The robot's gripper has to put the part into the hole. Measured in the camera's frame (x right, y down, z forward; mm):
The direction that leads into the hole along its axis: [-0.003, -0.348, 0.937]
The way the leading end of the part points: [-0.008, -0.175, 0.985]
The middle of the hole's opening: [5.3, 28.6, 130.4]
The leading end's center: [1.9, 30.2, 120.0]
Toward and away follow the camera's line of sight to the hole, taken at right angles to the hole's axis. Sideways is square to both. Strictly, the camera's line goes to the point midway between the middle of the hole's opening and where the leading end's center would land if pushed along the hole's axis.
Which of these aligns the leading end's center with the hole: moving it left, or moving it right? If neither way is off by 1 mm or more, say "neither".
right
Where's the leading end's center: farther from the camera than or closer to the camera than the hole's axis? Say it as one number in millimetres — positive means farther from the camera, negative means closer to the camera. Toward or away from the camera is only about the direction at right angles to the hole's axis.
-2.3
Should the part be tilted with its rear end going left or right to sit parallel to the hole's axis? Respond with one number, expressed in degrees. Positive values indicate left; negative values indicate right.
0.9
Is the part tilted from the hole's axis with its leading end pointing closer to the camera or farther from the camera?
farther
